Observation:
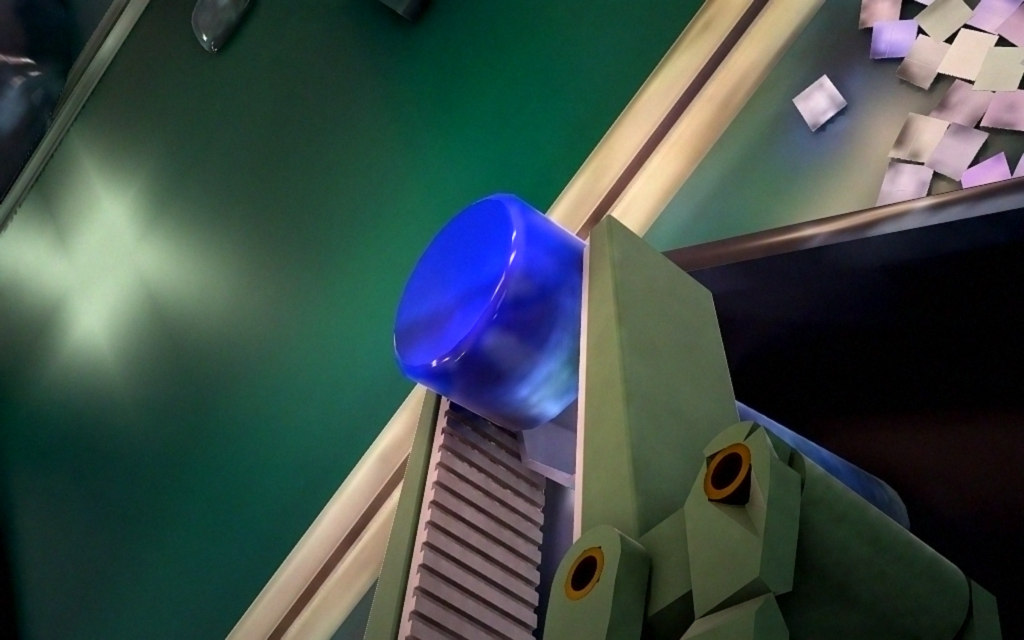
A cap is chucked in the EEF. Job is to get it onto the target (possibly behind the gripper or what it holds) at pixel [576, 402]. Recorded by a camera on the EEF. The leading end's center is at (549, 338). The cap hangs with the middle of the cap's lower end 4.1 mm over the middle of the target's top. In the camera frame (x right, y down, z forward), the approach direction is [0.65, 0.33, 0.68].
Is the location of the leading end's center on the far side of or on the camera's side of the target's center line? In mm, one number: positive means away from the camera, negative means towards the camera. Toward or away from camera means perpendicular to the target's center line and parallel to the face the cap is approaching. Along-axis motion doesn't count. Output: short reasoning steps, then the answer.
Leading end at (549, 338), target at (576, 402)
Gap along the axis ≈ 4.1 mm
Pushed straight on, it lands at (564, 346)
Its miss has a component of 34.9 px away from the camera
Scale that way ≈ 4.29 px/mm
Offset = 34.9 / 4.29 = 8.1 mm
Answer: 8.1
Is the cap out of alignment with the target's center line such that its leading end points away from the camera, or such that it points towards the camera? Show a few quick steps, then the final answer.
If it were straight, the cap would be seen about 45° from end-on
It's seen about 58° from end-on
Its back end leans 58 - 45 = 13° away from the camera, so its leading end points towards the camera
Answer: towards
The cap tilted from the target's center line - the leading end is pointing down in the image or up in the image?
down
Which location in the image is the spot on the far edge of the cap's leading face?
(503, 319)
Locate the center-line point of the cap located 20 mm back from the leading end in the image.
(459, 285)
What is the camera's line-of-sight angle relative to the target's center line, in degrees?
42°
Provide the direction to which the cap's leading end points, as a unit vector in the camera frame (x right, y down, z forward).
[0.75, 0.44, 0.49]
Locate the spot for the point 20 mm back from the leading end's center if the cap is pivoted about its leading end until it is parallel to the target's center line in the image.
(470, 298)
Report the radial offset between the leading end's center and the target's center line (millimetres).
11.2 mm
